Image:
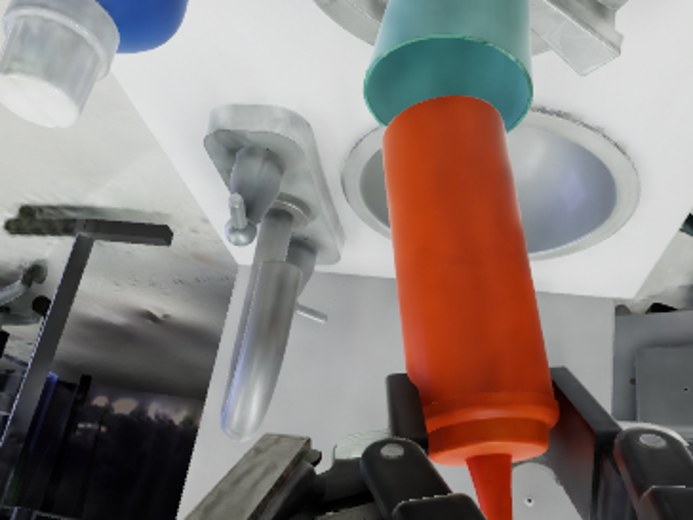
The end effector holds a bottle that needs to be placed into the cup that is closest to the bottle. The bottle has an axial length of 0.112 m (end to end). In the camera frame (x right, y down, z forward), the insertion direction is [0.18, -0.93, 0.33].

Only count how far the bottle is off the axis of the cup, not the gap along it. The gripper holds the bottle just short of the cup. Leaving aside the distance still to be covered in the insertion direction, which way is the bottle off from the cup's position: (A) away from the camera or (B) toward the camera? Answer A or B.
A
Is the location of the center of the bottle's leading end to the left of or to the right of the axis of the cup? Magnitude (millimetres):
0 mm
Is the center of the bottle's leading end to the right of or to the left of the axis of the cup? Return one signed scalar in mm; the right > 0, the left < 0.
0
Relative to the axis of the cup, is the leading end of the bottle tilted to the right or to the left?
Left
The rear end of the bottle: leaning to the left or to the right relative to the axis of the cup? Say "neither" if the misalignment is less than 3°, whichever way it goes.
Right
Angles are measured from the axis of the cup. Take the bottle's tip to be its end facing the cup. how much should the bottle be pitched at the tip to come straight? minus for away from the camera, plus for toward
+2.6°
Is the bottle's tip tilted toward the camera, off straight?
No.
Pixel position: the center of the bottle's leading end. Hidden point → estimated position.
(441, 135)
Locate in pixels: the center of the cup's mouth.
(445, 97)
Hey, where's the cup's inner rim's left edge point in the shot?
(366, 90)
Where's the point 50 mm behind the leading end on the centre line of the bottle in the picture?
(464, 291)
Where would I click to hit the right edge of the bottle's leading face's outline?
(502, 130)
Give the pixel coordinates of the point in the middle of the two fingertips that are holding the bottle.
(474, 404)
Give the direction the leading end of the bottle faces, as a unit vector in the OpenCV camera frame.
[-0.04, -0.92, 0.40]
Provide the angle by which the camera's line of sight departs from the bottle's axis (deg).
52.4°
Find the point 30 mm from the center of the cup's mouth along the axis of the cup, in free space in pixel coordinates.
(433, 186)
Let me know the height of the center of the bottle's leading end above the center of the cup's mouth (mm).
11 mm
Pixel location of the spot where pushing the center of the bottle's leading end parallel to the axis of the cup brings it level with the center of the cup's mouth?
(445, 104)
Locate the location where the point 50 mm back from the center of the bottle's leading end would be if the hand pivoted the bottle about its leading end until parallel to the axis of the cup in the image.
(419, 293)
